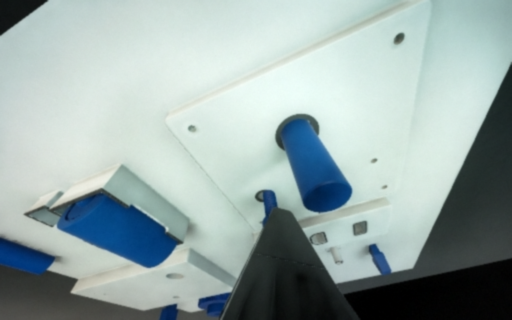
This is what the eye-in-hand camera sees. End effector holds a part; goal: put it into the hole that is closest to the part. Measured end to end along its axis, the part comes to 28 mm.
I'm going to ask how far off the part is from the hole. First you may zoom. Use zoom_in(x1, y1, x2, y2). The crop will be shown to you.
zoom_in(210, 170, 310, 270)
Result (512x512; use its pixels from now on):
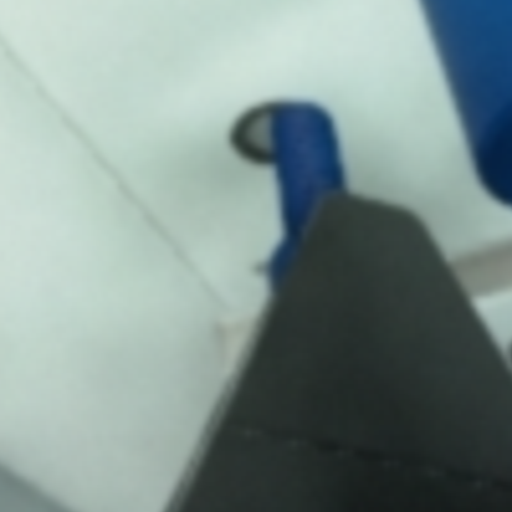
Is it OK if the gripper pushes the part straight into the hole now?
Not yet. Tilt the part's back end 3.3 degrees farther from the camera, pivoting on its leading end. Shift the part 3.0 mm left and 2.3 mm farther from the camera. Then guide it straight in.
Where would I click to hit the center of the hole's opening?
(280, 134)
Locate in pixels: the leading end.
(302, 123)
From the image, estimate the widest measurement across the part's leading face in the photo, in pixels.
64
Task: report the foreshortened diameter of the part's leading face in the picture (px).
44
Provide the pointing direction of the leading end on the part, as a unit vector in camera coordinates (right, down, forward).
[-0.06, -0.58, 0.81]
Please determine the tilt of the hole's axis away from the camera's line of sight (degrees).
51.1
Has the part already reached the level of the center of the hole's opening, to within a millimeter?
yes
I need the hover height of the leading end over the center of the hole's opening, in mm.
0.7
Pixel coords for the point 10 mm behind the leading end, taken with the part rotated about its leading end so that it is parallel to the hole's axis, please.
(312, 188)
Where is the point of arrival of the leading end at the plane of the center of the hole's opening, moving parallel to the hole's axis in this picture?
(301, 119)
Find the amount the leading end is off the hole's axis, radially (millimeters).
3.8
